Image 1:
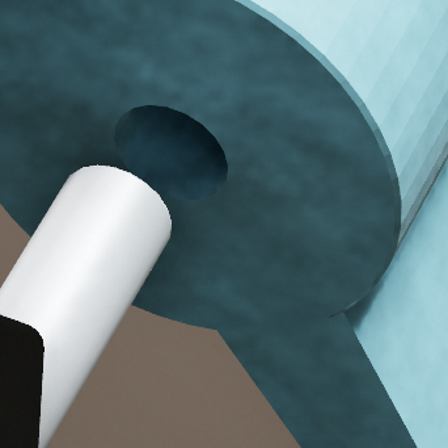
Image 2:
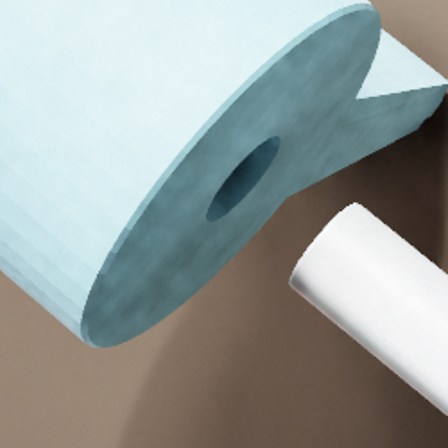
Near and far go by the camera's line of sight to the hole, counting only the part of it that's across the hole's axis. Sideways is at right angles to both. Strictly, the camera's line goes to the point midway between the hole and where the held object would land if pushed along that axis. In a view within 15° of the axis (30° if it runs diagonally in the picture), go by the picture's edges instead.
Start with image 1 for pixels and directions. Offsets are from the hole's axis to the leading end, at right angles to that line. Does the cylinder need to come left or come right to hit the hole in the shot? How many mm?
Right, 1.6 mm

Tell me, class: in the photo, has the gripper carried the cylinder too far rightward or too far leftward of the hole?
It has carried it too far leftward.

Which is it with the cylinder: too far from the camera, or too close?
Too close to the camera, 3.0 mm.

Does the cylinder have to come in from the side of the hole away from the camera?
No
